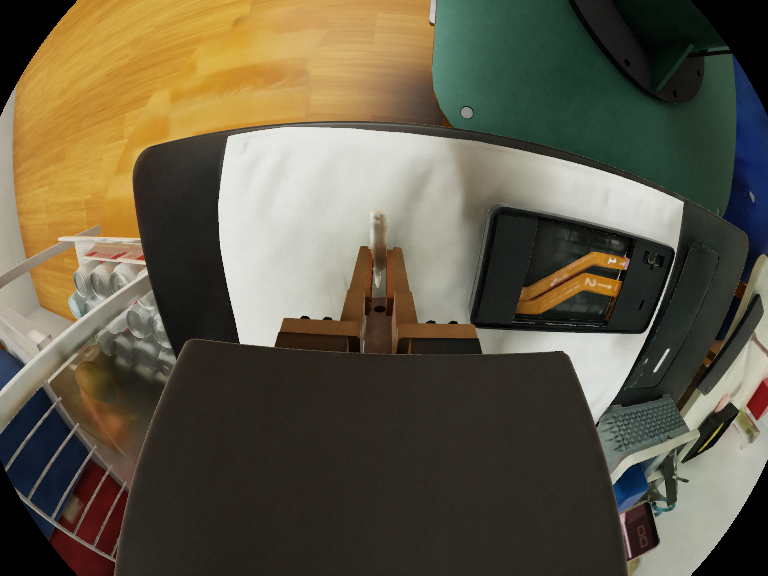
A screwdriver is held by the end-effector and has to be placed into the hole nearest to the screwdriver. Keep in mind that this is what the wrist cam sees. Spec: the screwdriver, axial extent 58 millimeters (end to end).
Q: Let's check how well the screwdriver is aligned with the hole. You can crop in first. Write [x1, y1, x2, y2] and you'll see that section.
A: [320, 240, 420, 340]
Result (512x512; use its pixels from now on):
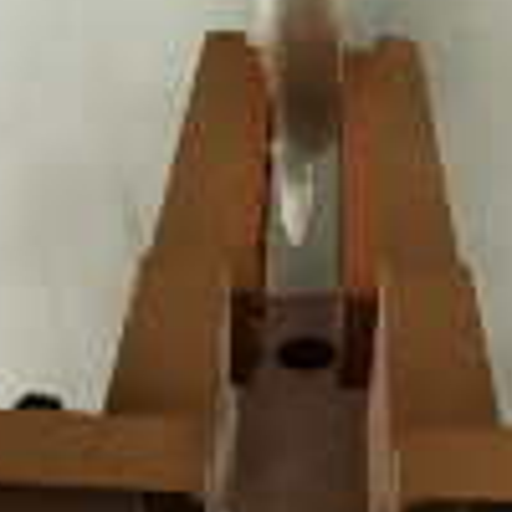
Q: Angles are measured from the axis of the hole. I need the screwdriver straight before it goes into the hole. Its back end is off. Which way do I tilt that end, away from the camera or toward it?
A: Away from the camera.
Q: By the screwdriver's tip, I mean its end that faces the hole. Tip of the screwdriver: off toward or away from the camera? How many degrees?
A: Away, 7.1°
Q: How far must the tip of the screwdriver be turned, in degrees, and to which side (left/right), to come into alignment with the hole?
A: 6.1 degrees, right
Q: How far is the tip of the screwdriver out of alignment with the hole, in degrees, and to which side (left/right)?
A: 6.1 degrees, left
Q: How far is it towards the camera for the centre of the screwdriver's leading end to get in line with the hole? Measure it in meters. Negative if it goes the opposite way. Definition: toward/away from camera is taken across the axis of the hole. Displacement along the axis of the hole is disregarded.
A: +0.0091
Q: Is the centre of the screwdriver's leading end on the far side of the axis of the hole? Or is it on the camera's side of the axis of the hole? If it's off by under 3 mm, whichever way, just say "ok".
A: far side
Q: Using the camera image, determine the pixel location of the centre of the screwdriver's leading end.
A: [295, 242]
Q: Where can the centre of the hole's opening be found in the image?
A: [305, 354]
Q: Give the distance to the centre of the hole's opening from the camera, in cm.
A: 17.0 cm
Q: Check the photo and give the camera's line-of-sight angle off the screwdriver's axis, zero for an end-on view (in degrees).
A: 34.1
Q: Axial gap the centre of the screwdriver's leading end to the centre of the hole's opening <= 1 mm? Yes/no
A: no
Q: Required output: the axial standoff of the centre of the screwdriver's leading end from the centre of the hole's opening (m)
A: 0.0091
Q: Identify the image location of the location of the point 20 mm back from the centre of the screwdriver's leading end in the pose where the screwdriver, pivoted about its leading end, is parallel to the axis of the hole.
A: [273, 118]
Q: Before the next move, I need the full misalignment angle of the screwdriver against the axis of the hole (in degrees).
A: 9.4
